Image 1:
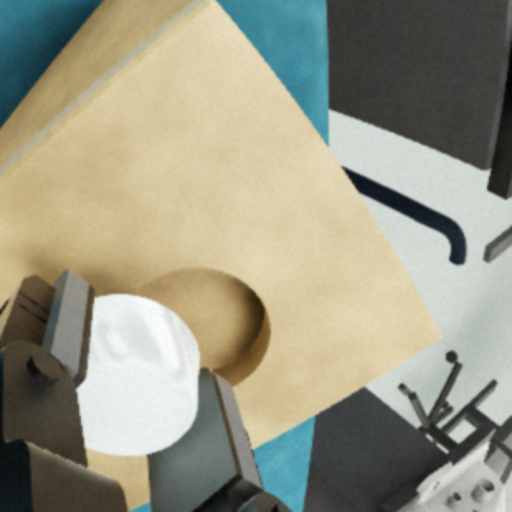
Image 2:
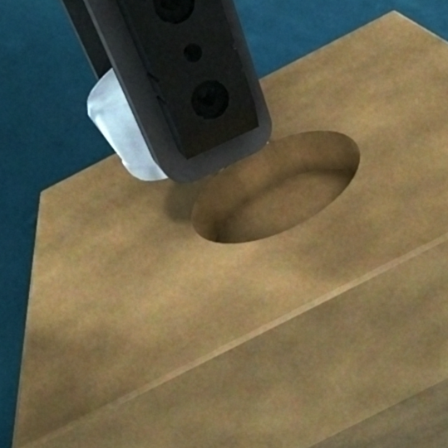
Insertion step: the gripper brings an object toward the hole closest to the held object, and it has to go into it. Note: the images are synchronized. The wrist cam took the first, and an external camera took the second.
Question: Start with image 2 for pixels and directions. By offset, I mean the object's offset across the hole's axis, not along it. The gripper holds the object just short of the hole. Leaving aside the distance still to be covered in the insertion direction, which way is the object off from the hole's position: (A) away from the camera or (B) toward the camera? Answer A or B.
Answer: A
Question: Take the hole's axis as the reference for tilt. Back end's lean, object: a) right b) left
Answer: b
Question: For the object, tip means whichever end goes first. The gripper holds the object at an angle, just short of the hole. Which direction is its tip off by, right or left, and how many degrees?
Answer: Right, 5 degrees
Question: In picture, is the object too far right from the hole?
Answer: No
